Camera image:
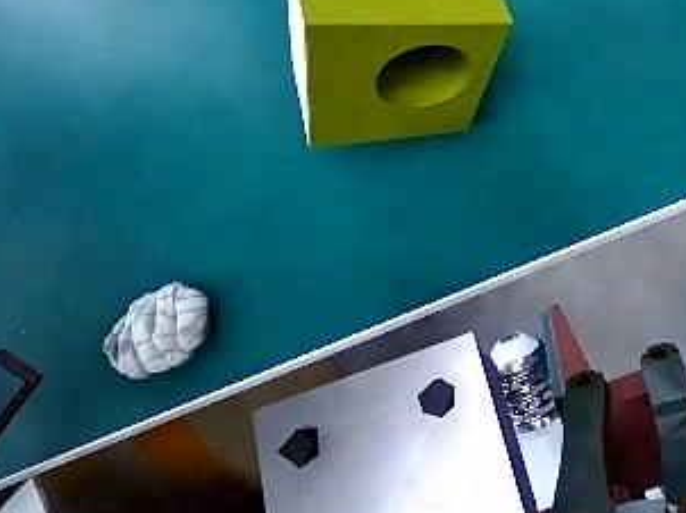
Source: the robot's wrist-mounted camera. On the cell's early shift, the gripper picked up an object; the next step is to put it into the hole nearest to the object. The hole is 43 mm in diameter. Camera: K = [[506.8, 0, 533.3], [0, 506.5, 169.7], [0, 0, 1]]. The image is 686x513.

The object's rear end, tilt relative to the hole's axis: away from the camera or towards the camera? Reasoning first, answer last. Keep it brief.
If it were straight, the object would be seen about 84° from end-on
It's seen about 106° from end-on
Its rear end leans 106 - 84 = 22° away from the camera, so its leading end points towards the camera
=> Away
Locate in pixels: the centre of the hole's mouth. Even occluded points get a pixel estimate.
(425, 78)
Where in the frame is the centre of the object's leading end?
(508, 338)
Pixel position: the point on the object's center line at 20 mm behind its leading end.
(527, 392)
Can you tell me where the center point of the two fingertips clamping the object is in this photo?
(516, 350)
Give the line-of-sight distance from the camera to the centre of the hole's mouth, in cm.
23.1 cm
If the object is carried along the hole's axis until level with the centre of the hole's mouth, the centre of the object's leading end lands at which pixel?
(425, 75)
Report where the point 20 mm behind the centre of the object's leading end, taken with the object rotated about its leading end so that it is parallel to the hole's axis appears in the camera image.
(527, 397)
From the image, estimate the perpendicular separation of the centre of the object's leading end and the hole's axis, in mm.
2.3
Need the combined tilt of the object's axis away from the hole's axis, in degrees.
22
